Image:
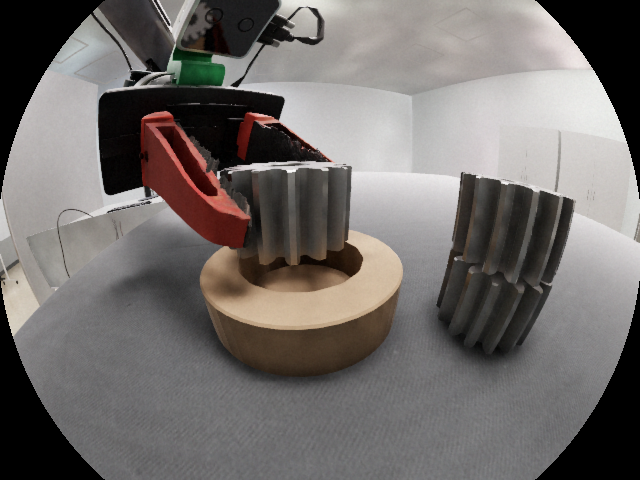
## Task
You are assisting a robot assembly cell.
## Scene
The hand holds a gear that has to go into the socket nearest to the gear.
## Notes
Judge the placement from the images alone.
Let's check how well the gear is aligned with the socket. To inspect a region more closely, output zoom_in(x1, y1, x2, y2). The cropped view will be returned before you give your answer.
zoom_in(180, 70, 430, 320)
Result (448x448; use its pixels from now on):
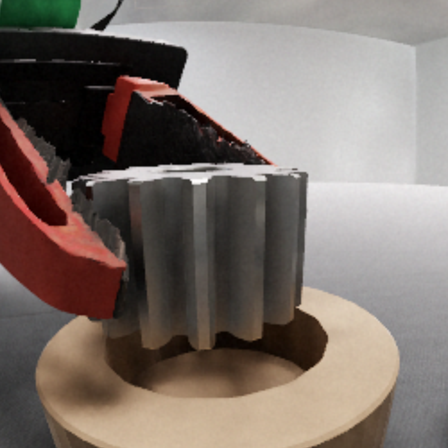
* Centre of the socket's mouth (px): [215, 334]
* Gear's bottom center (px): [193, 298]
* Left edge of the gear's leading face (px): [89, 303]
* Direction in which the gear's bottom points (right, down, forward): [-0.01, 0.92, 0.39]
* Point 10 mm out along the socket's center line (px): [212, 286]
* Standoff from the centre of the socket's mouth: 6.9 mm
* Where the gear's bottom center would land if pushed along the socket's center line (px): [195, 330]
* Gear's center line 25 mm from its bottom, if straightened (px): [186, 170]

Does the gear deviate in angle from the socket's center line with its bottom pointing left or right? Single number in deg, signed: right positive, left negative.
-1

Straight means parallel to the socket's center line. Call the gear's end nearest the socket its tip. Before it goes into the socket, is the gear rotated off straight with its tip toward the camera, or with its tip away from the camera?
It's rotated with its tip away from the camera.

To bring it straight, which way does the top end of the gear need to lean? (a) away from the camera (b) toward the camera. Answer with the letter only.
a

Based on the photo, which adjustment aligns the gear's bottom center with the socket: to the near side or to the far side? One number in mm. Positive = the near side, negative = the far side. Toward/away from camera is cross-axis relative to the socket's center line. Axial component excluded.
+2.5

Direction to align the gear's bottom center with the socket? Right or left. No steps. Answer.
Right
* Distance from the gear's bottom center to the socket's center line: 4.6 mm
